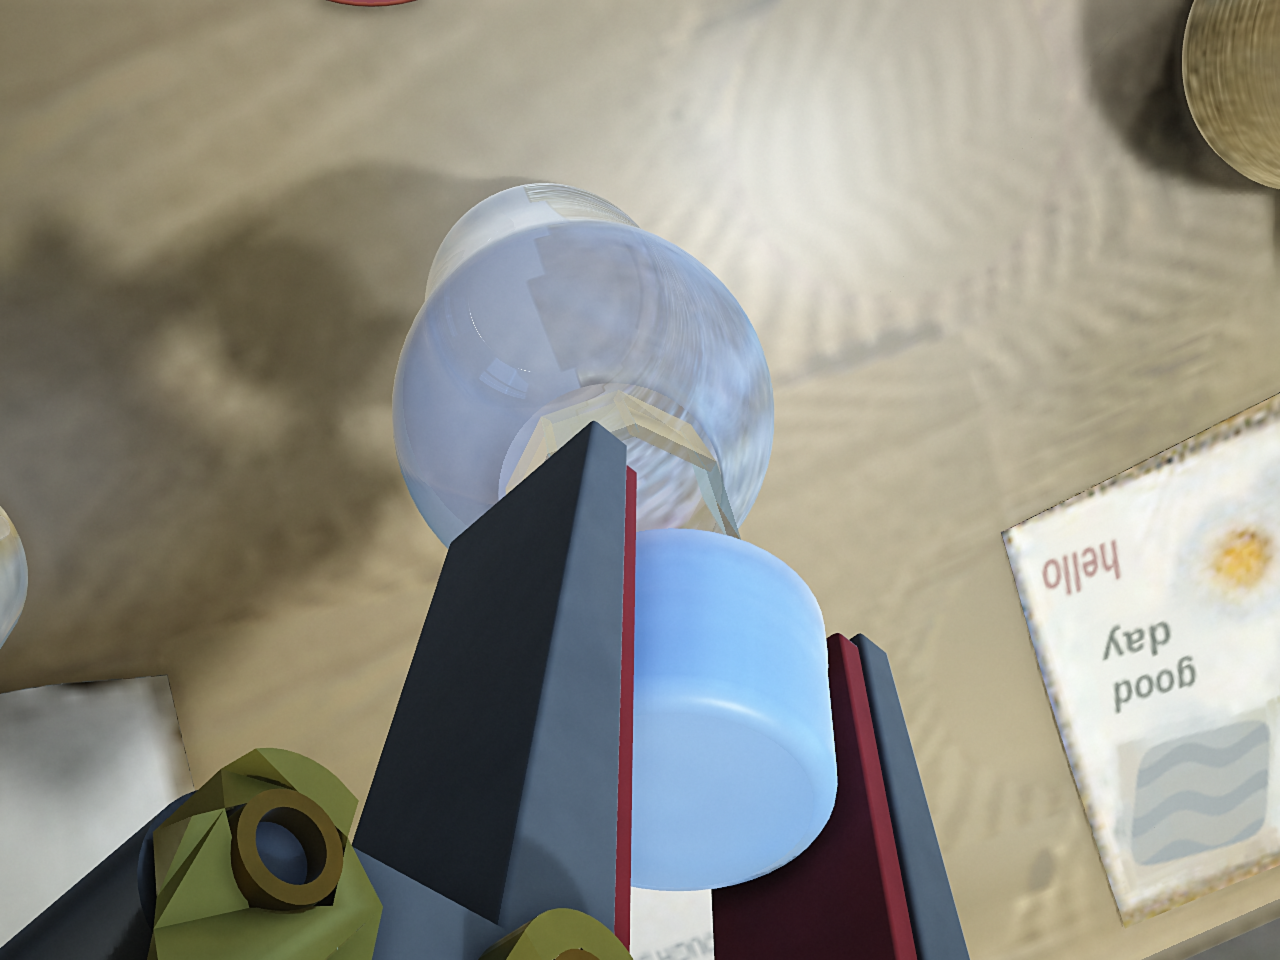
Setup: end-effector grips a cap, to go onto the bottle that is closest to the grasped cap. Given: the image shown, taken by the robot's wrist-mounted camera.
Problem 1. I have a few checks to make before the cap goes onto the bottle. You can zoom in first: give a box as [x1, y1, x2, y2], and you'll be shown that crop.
[340, 280, 900, 840]
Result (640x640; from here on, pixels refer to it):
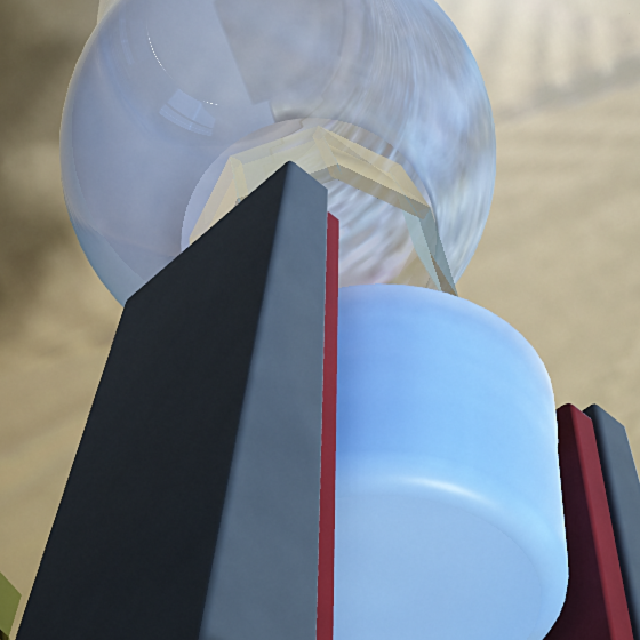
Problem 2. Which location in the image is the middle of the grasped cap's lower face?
(383, 404)
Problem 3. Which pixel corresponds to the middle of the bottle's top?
(327, 295)
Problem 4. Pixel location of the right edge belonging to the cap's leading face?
(551, 377)
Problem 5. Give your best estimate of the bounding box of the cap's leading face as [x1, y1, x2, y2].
[215, 277, 552, 515]
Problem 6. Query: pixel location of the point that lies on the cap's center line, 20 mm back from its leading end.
(380, 576)
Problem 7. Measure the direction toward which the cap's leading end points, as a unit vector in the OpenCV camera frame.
[0.04, -0.62, 0.78]
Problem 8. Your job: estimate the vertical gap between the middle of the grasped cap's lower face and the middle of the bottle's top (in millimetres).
9 mm
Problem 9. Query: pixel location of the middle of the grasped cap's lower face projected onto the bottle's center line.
(338, 327)
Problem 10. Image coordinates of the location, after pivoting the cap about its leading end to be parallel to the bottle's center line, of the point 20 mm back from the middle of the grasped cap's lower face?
(420, 501)
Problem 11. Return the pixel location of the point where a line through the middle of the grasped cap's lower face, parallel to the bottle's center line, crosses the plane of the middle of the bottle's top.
(370, 368)
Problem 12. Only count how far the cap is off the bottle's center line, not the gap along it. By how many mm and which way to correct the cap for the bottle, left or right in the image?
2 mm left
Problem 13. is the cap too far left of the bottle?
no
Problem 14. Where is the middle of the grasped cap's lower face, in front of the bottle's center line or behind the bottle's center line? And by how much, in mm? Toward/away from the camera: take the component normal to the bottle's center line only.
behind, 9 mm
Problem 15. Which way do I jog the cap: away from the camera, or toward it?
toward
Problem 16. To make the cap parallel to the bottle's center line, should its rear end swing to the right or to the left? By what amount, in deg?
right, 15 degrees
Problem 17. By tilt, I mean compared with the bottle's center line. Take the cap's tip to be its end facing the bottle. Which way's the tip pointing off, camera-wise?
Toward the camera.
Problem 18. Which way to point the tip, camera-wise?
Away from the camera.
